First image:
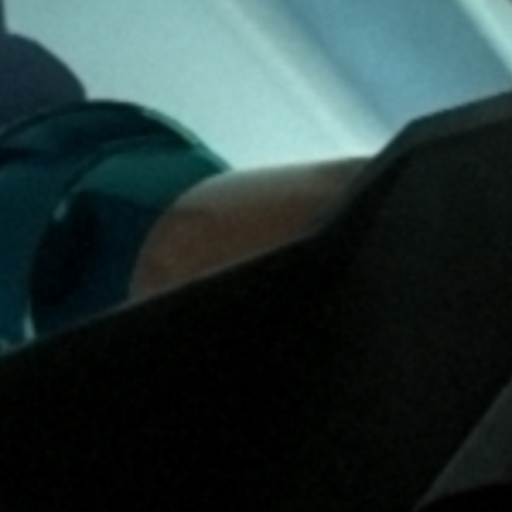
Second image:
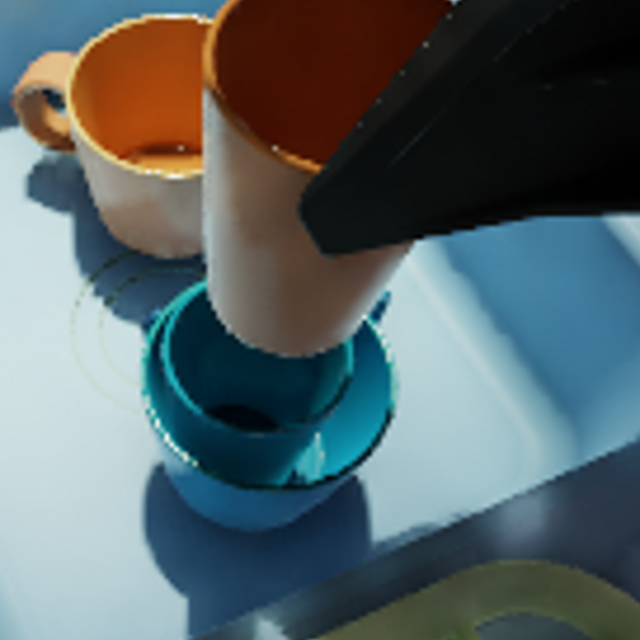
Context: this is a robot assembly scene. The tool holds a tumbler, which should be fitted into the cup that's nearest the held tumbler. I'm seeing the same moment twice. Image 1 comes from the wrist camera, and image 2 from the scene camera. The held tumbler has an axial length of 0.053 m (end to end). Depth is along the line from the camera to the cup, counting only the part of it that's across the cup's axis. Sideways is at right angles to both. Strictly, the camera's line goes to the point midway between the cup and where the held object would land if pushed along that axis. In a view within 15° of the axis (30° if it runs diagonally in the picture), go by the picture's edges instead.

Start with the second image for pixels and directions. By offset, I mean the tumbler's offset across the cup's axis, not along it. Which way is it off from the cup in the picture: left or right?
Right
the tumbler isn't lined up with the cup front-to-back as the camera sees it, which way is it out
forward, toward the camera
